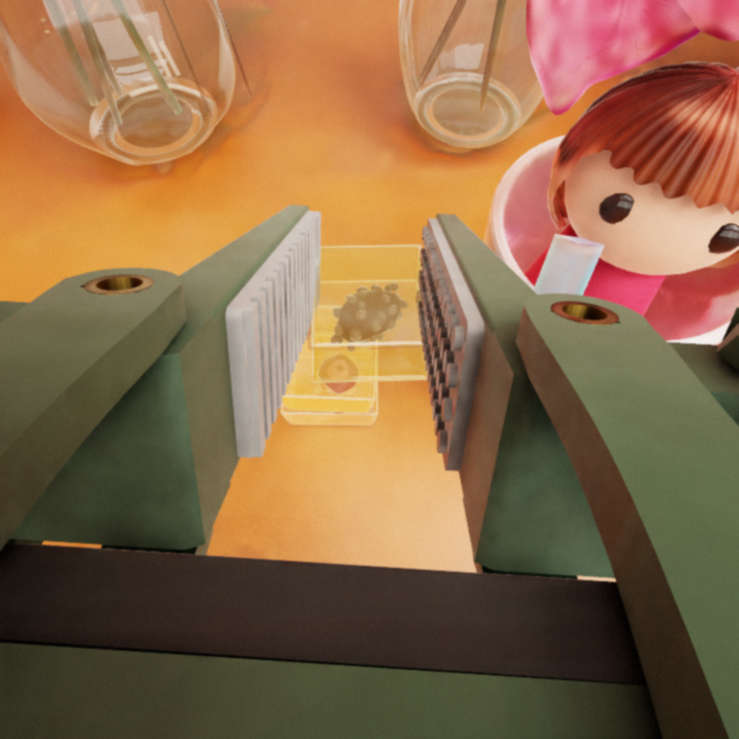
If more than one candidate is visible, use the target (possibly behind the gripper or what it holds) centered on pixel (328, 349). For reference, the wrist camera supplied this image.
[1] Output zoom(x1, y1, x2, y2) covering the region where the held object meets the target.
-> zoom(120, 220, 460, 560)
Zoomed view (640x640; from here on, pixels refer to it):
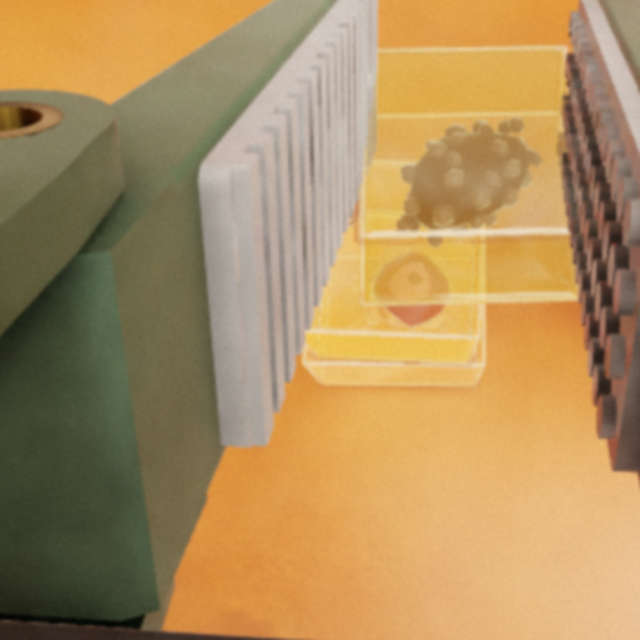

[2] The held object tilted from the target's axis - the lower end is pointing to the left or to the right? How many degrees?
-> 0°

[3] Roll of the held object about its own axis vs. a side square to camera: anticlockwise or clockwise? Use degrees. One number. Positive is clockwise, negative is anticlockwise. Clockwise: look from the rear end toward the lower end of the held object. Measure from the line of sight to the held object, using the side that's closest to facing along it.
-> -4

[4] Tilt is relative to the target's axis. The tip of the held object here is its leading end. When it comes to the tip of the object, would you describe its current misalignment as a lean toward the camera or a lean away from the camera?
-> Toward

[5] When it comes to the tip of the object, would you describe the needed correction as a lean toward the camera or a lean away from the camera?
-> Away

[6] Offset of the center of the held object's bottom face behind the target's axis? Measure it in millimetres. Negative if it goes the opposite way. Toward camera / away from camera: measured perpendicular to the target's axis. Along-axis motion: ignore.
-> -5

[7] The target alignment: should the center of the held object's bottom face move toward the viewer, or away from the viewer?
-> away

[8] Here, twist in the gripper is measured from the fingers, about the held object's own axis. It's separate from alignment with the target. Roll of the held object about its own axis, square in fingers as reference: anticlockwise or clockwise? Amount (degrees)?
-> anticlockwise, 6°

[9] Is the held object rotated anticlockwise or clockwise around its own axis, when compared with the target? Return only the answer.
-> anticlockwise

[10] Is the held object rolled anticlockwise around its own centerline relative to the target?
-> yes

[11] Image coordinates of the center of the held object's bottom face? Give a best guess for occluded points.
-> x=467, y=204

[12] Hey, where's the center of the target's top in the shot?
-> x=393, y=243

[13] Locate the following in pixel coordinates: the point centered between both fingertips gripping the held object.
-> x=469, y=78

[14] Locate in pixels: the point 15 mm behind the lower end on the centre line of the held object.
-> x=469, y=137

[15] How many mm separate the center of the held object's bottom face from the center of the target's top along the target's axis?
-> 21 mm

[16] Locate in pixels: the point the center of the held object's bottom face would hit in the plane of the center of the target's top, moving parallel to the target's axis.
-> x=464, y=268

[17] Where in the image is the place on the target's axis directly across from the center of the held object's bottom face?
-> x=384, y=176
